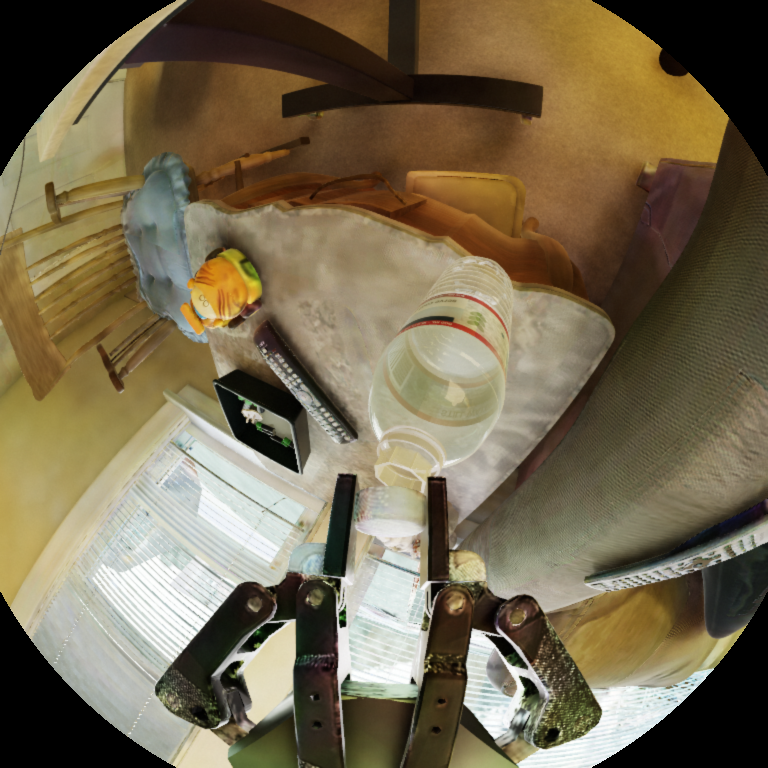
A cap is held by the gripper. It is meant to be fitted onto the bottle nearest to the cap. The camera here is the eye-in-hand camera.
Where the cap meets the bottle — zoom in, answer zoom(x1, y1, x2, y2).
zoom(320, 420, 450, 550)
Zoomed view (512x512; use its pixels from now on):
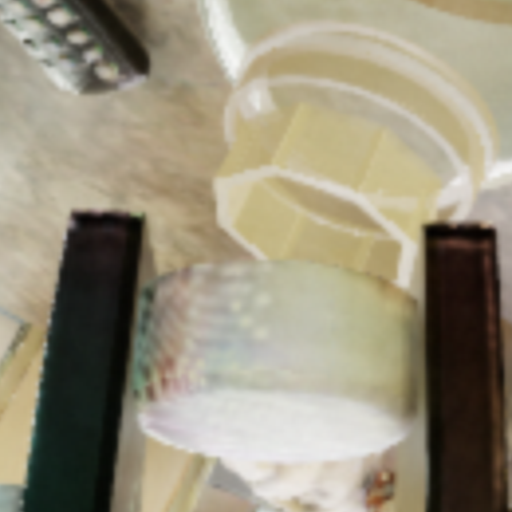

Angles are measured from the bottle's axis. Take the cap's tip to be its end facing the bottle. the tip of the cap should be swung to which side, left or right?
right

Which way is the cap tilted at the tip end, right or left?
Left
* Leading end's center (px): (276,317)
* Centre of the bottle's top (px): (313,235)
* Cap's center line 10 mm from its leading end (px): (272,420)
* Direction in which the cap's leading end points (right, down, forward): [0.05, -0.71, 0.70]
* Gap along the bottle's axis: 9 mm
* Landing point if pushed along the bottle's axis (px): (312,240)
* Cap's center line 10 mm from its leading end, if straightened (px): (233,409)
